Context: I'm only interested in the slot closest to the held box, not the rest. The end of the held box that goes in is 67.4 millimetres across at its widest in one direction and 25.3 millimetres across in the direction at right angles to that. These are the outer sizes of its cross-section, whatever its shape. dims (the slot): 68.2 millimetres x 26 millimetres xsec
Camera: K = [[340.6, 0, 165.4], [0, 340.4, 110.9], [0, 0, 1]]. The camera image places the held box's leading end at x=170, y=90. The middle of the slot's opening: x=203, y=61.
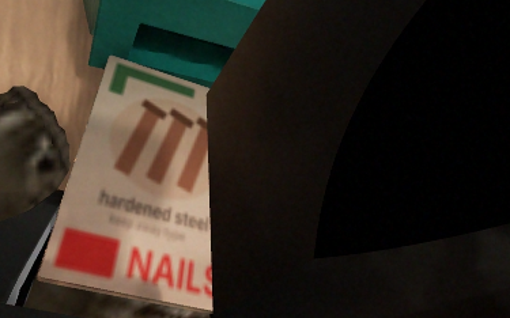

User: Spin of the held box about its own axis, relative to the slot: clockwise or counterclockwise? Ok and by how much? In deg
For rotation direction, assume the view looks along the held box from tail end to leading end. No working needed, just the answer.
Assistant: clockwise, 1 deg
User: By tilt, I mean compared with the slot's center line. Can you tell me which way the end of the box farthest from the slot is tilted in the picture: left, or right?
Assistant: Left
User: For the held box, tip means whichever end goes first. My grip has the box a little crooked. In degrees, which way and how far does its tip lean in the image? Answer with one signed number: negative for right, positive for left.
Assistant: -5°
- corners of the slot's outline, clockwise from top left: x=139, y=22, x=283, y=61, x=254, y=92, x=126, y=61
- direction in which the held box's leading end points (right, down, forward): [0.15, -0.84, 0.52]
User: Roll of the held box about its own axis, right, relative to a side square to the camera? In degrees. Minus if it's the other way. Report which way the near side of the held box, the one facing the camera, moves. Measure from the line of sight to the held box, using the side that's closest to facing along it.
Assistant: 13
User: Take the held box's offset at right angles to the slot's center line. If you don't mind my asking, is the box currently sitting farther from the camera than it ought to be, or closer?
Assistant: farther
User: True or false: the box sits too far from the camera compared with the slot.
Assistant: True
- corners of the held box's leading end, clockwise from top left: x=109, y=53, x=243, y=98, x=220, y=120, x=100, y=82
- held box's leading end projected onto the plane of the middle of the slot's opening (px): x=170, y=79
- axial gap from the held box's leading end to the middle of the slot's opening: 6.9 mm
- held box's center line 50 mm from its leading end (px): x=152, y=186
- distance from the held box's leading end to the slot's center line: 21.4 mm
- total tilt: 5 deg
